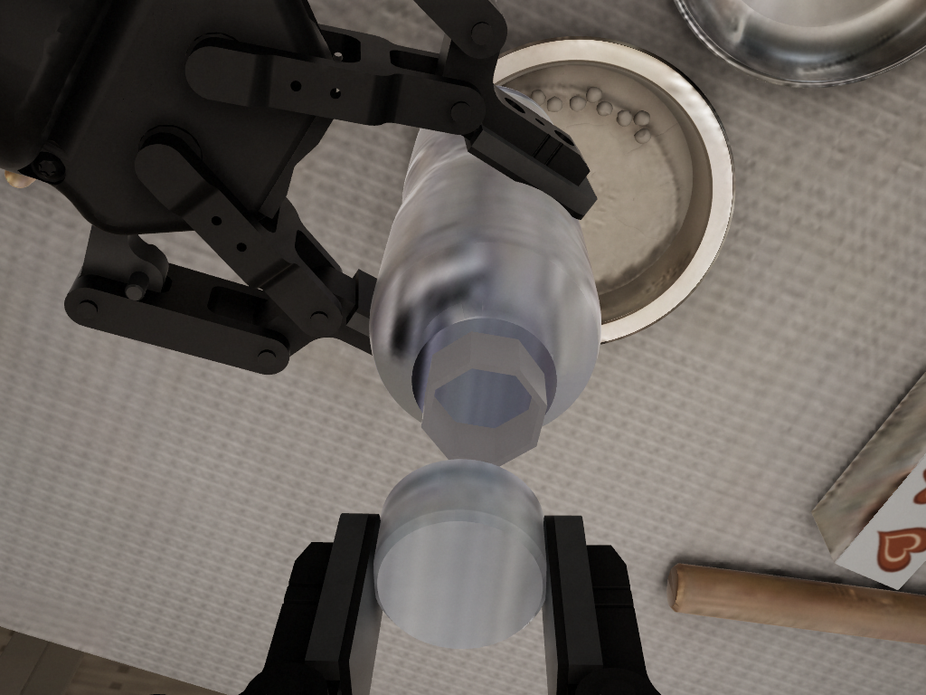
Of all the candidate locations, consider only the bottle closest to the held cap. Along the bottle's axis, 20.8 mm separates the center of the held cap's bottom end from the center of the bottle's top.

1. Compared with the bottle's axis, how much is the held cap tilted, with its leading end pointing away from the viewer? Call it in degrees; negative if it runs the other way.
1
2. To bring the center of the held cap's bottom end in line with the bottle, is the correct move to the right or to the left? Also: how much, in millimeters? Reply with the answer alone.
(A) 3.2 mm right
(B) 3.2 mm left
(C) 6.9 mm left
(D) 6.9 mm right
A
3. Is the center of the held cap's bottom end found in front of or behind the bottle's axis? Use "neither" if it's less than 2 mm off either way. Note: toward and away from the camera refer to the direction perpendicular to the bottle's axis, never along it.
Behind
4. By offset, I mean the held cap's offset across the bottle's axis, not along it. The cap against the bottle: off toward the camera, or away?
away
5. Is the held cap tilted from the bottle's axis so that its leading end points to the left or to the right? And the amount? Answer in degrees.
0°
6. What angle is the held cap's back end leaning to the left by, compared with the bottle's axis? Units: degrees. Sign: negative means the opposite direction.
0
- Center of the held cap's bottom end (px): (462, 527)
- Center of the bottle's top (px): (483, 416)
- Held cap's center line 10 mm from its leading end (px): (460, 562)
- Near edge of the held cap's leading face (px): (464, 459)
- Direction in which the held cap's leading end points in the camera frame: [0.03, -0.47, 0.88]
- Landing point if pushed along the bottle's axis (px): (465, 463)
